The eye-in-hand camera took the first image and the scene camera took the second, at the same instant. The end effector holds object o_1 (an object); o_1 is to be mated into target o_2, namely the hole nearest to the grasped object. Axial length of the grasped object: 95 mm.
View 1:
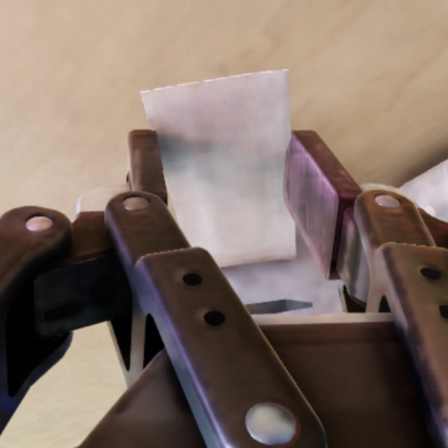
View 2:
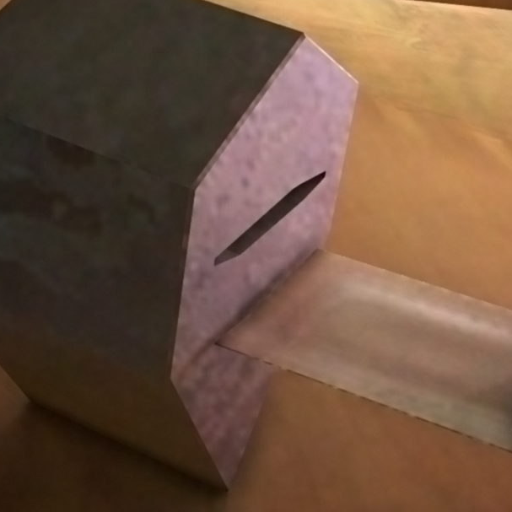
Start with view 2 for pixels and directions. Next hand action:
Swing the object's back end 3° down in the image and 4° farther from the camera, pivoting on its leading end. Shift the object 13 mm up in the image and 10 mm closer to the camera. Then slide it straight in.
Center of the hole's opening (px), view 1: (252, 310)
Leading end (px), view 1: (244, 263)
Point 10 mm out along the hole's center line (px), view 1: (248, 295)
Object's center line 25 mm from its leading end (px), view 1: (238, 227)
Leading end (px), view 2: (270, 293)
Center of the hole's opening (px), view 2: (275, 213)
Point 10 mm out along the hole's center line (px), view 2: (327, 233)
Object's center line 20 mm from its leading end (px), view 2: (370, 327)
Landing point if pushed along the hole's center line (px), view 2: (264, 290)
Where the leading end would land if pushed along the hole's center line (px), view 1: (244, 265)
